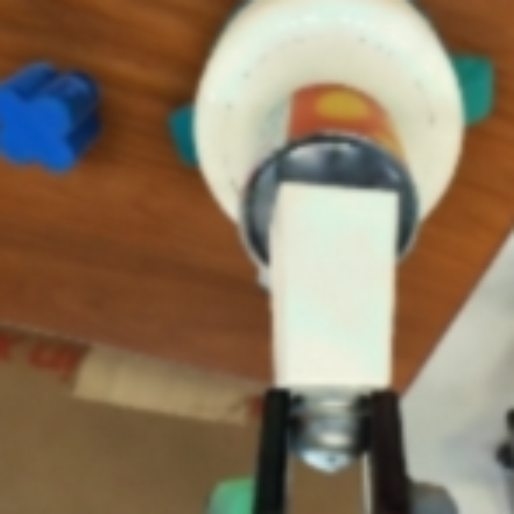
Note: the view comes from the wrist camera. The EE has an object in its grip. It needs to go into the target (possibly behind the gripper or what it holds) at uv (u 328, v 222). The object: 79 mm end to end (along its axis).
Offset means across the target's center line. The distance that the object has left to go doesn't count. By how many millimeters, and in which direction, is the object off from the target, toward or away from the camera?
12 mm toward the camera
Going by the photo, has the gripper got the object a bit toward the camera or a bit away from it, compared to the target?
A bit toward the camera, 12 mm.
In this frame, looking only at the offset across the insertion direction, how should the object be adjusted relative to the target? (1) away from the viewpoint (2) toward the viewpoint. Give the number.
1
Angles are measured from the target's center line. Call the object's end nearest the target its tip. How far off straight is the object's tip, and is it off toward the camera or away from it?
34.6°, toward the camera
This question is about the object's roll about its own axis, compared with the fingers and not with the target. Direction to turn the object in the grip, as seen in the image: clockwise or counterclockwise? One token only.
counterclockwise
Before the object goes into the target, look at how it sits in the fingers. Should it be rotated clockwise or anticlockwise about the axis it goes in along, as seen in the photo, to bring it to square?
It should be rotated anticlockwise.
